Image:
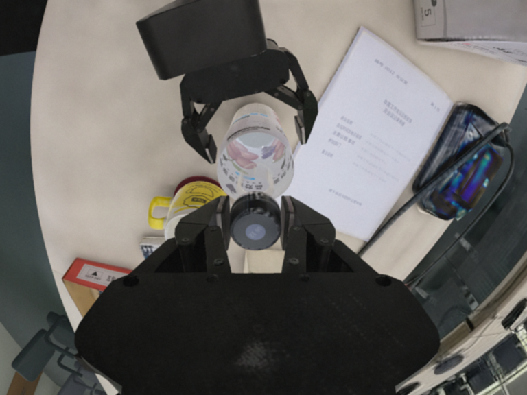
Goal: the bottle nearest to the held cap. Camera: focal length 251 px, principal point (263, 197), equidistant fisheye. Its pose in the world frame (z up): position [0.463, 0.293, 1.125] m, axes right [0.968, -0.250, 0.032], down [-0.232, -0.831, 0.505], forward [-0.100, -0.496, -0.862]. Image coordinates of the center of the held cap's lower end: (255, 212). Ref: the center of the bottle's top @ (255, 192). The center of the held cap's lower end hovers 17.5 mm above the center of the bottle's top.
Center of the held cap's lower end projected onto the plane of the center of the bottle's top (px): (255, 198)
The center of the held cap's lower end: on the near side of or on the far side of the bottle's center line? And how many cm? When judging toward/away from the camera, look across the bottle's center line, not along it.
Far side, 0.51 cm
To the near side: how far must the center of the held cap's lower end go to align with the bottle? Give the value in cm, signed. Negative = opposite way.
0.51
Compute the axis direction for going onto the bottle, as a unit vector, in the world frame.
[0.00, 0.00, -1.00]
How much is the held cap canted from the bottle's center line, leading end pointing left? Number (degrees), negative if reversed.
0
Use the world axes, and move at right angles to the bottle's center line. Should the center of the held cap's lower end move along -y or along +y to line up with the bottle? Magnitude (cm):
+y, 0.49 cm
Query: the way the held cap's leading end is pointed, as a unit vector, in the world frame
[0.00, -0.02, -1.00]
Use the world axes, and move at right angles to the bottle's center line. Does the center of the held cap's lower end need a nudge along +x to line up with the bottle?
Yes
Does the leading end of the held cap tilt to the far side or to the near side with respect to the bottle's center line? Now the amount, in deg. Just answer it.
Far side, 1°
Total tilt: 1°
